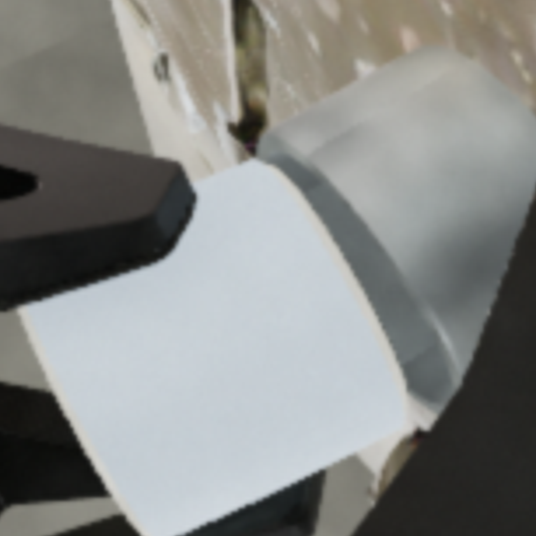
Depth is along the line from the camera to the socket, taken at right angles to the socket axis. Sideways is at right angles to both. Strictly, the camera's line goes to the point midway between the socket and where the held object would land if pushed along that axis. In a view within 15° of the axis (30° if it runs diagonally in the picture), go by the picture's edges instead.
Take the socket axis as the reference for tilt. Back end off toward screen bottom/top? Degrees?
Toward screen top, 6°

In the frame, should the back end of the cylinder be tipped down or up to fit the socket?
down

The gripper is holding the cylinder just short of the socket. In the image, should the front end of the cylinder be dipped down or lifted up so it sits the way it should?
up

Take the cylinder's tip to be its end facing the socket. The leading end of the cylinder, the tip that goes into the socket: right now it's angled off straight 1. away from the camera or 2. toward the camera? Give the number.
2
